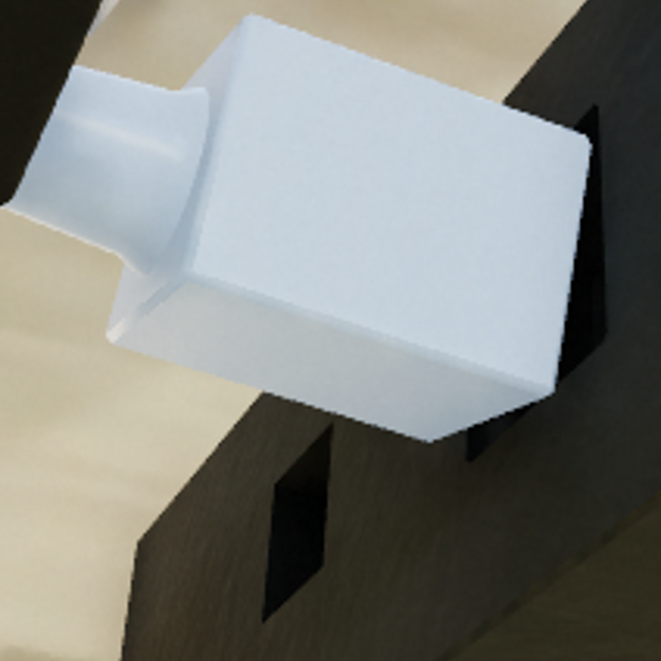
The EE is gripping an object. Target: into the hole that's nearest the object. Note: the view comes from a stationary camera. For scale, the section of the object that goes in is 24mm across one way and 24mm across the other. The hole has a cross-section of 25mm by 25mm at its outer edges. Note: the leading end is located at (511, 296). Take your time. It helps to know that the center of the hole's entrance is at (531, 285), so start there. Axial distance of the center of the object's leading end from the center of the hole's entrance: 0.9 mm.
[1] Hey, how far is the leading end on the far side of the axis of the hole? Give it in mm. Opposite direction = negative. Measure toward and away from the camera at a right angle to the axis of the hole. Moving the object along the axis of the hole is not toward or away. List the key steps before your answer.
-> Leading end at (511, 296), hole at (531, 285)
Gap along the axis ≈ 0.9 mm
Pushed straight in, it lands at (520, 298)
Its miss has a component of 6.7 px to the far side
Scale that way ≈ 4.45 px/mm
Offset = 6.7 / 4.45 = 1.5 mm
Final answer: 1.5

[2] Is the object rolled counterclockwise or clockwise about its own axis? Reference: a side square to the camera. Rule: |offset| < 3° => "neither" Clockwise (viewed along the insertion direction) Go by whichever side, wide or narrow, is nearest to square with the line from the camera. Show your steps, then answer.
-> Across its leading end, its midline runs from (490, 423) to (531, 176)
Square to the camera, that would run from (470, 422) to (553, 170)
So it's rolled about 22° counterclockwise
Final answer: Counterclockwise

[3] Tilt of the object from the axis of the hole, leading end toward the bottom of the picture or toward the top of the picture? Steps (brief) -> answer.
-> Leading end at (511, 296)
30 mm back along its center line: (204, 192)
If it were straight, that would be at (201, 201)
The difference has a component of 9.4 px toward the top of the picture
At about 11.61 px/mm, that's 9.4 / 11.61 = 0.8 mm
Its rear end leans asin(0.8 / 30) = 2° that way, so its leading end points toward the bottom of the picture
Final answer: Down

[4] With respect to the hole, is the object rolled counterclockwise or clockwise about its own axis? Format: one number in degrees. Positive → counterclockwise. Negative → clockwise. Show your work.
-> Across its leading end, its midline runs from (490, 423) to (531, 176)
Matched to the hole, that would run from (508, 411) to (514, 190)
So it's rolled about 16° clockwise
Final answer: -16

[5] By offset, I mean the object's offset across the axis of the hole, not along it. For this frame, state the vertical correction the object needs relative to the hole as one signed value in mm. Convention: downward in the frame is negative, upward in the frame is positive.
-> +1.4 mm
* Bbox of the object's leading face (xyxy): [433, 135, 596, 445]
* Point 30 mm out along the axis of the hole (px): (219, 189)
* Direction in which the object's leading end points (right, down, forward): [0.92, 0.32, 0.24]
